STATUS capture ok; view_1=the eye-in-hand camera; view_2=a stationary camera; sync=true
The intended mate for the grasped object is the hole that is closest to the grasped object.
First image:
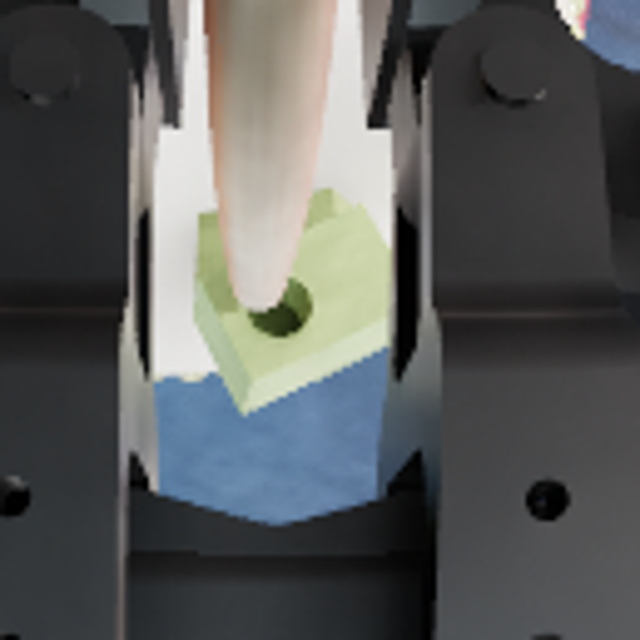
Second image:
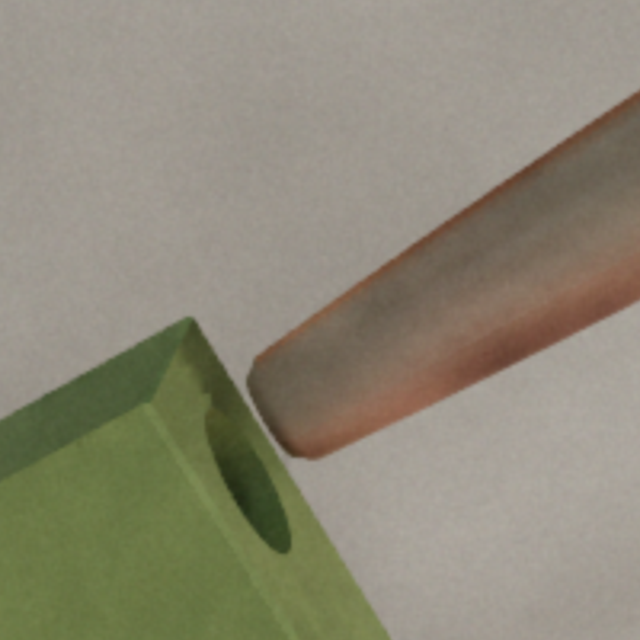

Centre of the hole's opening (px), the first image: (279, 306)
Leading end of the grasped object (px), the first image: (258, 289)
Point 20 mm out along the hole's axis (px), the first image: (289, 274)
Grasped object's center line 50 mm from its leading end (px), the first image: (263, 178)
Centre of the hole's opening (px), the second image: (248, 481)
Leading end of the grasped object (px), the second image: (270, 418)
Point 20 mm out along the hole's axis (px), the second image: (477, 359)
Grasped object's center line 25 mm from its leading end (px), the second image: (550, 252)
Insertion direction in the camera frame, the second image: [-0.87, 0.44, 0.22]
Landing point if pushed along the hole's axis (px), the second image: (236, 436)
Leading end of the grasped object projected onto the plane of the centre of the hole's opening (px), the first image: (257, 294)
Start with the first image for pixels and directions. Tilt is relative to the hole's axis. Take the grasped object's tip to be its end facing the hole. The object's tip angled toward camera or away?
toward
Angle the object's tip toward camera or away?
away
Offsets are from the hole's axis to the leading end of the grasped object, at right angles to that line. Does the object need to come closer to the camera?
Yes.
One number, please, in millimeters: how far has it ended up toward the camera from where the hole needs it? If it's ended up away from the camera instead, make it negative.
-1.2 mm
